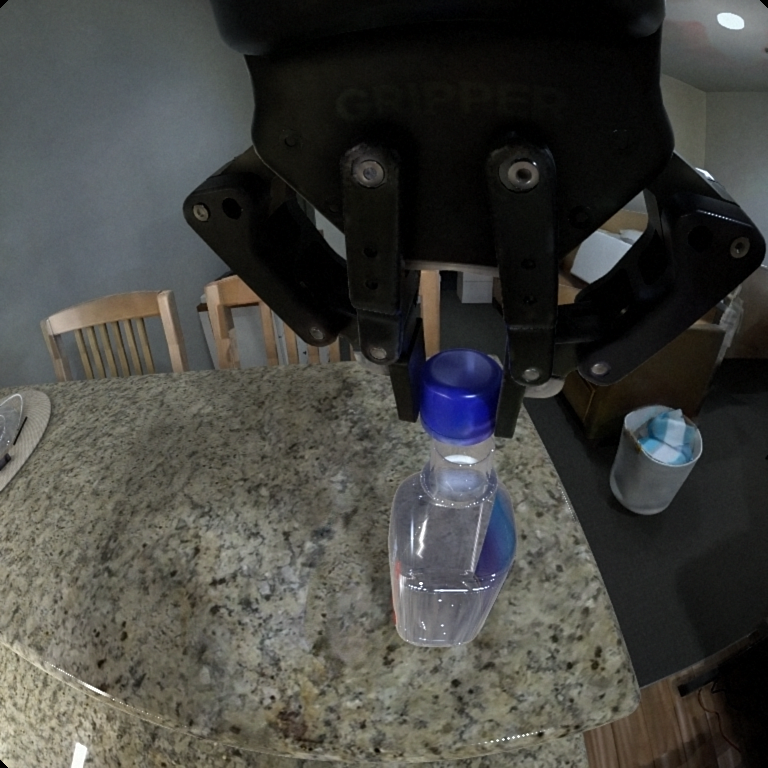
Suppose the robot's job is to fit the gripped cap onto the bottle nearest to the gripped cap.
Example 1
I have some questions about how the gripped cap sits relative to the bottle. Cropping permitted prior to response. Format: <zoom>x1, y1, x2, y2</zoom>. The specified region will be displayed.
<zoom>360, 280, 560, 480</zoom>
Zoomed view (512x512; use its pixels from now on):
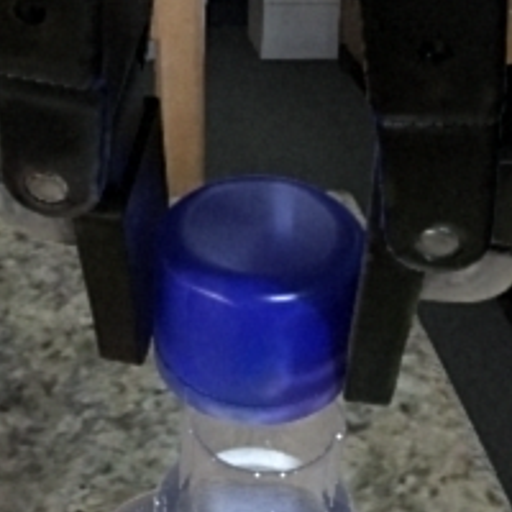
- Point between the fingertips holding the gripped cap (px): (257, 331)

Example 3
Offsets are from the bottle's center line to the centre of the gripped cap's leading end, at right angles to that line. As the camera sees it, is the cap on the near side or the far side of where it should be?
the far side

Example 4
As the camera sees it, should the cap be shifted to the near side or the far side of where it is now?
the near side
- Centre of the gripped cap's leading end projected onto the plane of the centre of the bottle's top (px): (250, 390)
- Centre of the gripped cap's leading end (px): (254, 351)
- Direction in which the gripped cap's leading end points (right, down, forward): [0.08, 0.77, 0.63]
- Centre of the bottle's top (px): (264, 420)
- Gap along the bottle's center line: 8 mm
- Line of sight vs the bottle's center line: 48 deg
